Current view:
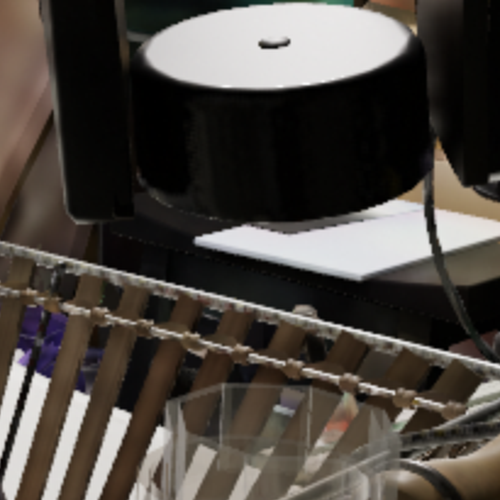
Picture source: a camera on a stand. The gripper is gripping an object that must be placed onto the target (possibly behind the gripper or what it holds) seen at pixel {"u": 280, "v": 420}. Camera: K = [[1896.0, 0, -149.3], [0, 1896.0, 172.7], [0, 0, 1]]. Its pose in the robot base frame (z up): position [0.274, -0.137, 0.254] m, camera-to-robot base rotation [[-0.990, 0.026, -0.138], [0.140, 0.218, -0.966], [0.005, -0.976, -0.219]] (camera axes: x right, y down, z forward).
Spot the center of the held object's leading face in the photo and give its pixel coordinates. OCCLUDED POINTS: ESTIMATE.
[281, 165]
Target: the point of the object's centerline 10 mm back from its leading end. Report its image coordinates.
[278, 74]
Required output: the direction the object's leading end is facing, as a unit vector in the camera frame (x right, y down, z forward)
[0.12, 0.92, 0.36]
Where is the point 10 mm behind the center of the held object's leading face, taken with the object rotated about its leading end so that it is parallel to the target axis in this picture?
[287, 69]
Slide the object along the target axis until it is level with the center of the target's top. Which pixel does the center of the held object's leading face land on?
[268, 410]
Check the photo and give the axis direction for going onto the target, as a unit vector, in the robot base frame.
[0.00, 0.00, -1.00]
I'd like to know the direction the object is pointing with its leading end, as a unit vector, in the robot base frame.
[-0.14, -0.13, -0.98]
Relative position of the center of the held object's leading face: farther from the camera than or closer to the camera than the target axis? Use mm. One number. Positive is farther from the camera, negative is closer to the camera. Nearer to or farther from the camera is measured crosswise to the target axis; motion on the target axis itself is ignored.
+2.7
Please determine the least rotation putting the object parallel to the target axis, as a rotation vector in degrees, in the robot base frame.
[8, -8, 0]
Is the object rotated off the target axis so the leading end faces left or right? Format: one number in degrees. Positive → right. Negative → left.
+5
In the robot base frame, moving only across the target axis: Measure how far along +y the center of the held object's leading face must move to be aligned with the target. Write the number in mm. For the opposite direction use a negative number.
+3.0
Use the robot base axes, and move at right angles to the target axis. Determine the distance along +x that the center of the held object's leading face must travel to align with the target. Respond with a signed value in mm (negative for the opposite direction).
-0.2
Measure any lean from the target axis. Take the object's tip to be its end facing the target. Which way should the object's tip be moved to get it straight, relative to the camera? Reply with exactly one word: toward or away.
toward
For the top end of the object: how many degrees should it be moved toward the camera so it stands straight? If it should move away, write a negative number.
-10°
